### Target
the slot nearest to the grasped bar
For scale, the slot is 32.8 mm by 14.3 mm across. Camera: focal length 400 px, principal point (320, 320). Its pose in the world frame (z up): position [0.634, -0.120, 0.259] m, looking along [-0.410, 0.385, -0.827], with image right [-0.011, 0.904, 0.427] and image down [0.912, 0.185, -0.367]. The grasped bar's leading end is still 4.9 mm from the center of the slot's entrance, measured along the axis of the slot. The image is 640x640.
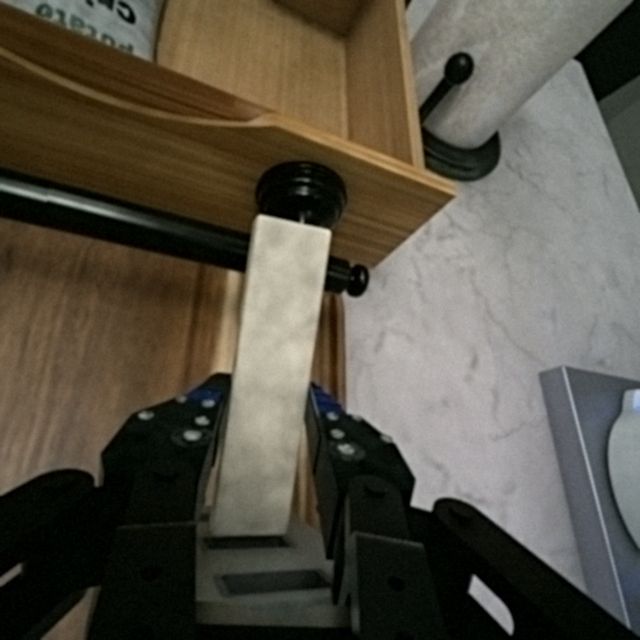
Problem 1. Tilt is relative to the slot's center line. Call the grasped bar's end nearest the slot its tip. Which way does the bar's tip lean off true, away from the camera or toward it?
Away
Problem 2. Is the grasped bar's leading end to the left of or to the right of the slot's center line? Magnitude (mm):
0 mm
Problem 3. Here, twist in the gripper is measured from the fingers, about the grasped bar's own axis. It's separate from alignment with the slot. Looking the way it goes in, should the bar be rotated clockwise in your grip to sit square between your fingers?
Yes
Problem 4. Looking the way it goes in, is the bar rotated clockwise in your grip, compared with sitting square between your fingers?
No
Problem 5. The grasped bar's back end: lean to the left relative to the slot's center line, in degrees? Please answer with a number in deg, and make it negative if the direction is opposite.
-1.1
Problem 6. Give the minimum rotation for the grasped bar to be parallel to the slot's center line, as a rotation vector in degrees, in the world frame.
[-1, -14, -3]
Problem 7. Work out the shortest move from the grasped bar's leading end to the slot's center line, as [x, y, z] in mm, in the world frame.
[0.0, 0.3, 0.0]
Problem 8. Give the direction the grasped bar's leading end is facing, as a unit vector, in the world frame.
[0.90, 0.05, -0.43]
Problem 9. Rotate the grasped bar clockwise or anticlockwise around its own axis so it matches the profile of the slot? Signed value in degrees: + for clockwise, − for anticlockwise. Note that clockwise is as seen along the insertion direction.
-4.6
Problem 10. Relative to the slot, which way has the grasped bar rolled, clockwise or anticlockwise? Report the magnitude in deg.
clockwise, 4.6 degrees
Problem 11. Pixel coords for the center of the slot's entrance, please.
(247, 542)
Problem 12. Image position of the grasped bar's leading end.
(248, 529)
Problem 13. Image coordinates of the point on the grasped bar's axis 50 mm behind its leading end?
(266, 406)
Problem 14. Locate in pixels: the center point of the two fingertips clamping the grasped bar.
(269, 393)
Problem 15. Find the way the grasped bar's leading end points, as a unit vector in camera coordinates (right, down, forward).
[-0.15, 0.99, 0.00]
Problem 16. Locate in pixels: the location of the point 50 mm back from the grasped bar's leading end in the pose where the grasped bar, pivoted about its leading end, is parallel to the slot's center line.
(264, 402)
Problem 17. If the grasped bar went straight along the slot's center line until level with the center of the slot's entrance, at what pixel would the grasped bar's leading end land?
(246, 542)
